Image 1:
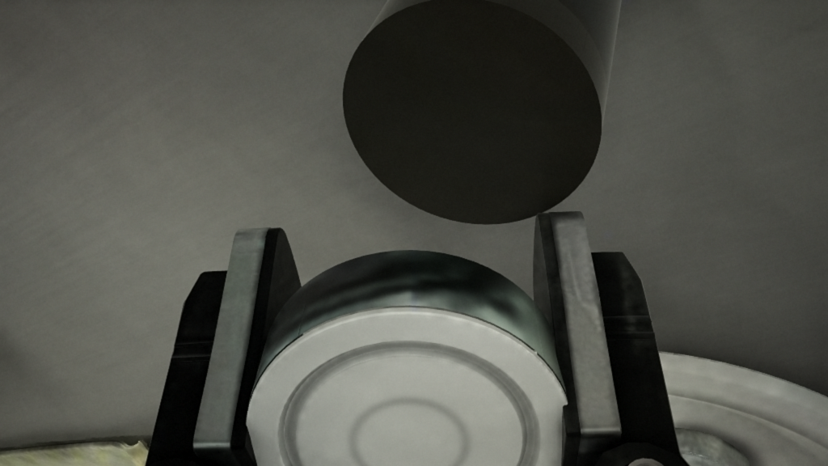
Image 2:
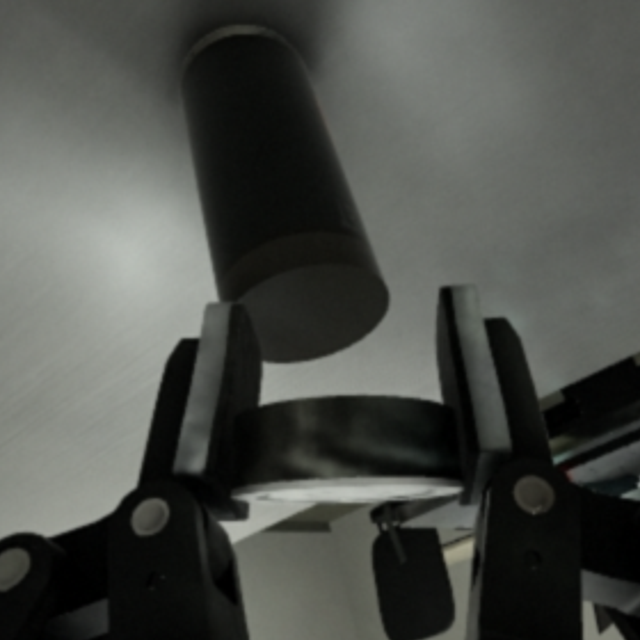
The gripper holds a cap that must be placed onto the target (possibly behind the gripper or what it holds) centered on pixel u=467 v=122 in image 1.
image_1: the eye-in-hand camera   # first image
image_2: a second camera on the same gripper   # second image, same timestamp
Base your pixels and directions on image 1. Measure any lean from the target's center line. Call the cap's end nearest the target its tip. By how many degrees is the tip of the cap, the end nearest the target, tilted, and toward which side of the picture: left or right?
10° to the left
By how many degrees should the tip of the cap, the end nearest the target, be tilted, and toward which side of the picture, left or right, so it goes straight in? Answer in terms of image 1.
10° to the right
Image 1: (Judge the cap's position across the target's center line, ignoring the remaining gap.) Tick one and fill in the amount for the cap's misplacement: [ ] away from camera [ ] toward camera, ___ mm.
Away from camera, 18 mm
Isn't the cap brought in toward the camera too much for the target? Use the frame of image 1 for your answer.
No
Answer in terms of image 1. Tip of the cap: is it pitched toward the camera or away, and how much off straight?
Away, 14°
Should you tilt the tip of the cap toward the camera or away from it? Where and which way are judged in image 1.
toward
